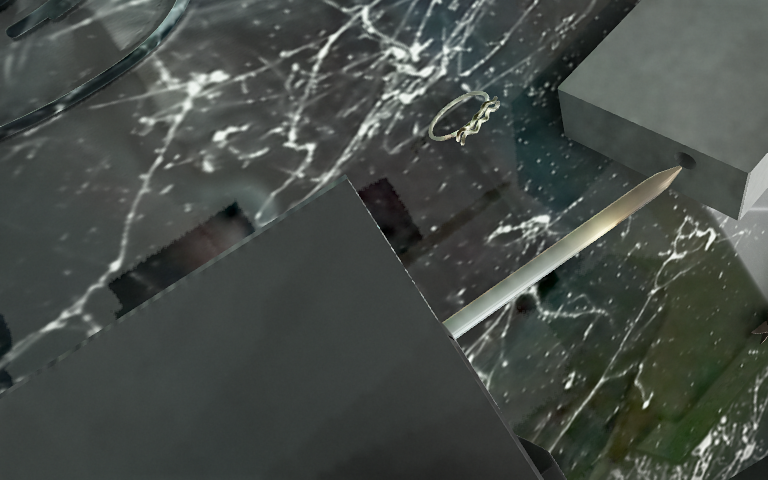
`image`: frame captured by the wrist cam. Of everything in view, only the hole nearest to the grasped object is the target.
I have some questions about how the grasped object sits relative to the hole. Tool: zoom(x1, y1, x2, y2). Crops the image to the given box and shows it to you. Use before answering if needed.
zoom(590, 110, 740, 260)
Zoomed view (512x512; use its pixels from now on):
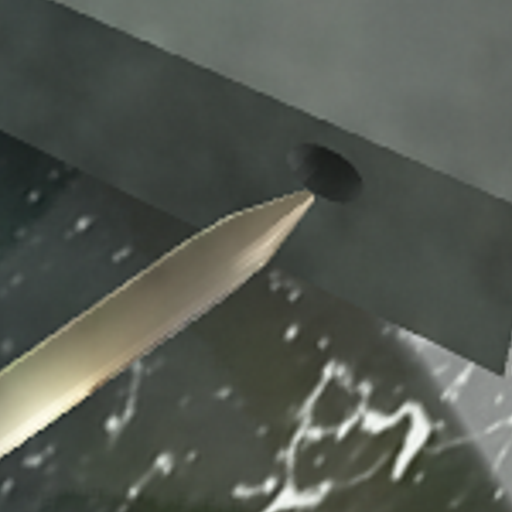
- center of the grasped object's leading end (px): [309, 195]
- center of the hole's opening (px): [325, 173]
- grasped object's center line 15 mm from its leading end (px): [154, 305]
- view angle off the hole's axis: 59°
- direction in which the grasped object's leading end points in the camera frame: [0.82, -0.55, 0.14]
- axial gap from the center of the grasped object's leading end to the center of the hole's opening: 5.3 mm
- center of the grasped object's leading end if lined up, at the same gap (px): [283, 220]
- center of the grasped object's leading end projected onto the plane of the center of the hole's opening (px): [352, 146]
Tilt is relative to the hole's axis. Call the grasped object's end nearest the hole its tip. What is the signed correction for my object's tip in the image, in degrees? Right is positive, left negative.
-12°
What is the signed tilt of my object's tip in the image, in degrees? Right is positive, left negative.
12°
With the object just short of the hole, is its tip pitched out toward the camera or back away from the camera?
Back away from the camera
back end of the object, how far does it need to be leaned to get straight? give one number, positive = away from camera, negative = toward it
+2°
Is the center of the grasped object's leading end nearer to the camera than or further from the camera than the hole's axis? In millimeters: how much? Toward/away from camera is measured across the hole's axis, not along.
5.0 mm nearer
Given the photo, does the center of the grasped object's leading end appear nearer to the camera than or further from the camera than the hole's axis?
nearer
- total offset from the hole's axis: 5.0 mm
